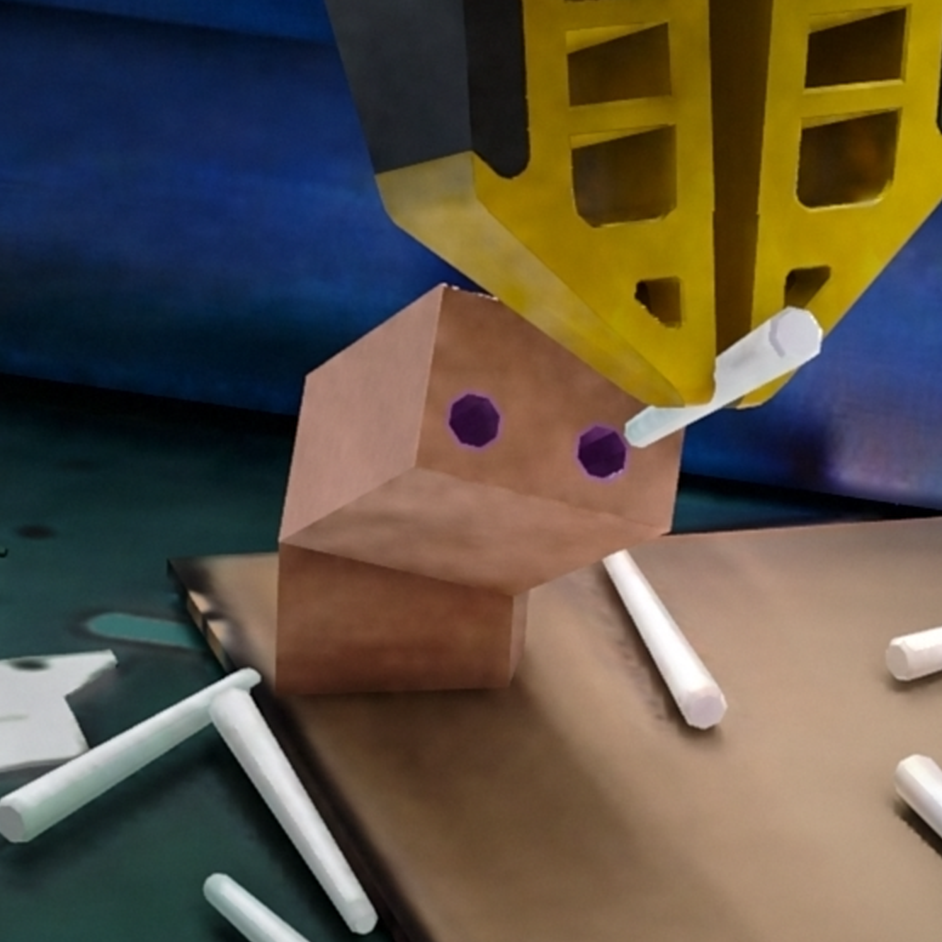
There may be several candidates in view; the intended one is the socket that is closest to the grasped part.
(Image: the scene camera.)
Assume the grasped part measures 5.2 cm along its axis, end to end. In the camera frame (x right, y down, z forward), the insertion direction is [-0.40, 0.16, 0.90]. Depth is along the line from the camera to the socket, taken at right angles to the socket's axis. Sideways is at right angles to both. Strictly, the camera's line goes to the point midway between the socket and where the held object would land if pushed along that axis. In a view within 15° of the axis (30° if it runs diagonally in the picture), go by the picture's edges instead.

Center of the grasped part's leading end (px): (636, 433)
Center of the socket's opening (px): (602, 452)
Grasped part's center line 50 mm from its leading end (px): (791, 337)
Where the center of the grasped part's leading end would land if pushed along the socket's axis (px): (604, 449)
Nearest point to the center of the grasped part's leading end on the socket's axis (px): (634, 437)
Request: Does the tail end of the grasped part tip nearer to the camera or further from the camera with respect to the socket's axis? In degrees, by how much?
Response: Nearer, 5 degrees
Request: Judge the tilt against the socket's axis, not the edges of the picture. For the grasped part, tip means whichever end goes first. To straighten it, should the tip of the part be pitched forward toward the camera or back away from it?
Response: The tip should be pitched forward toward the camera.
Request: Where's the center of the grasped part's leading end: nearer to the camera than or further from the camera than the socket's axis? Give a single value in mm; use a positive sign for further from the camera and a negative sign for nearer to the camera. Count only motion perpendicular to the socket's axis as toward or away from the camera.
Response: 0.5
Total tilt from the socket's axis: 6 degrees
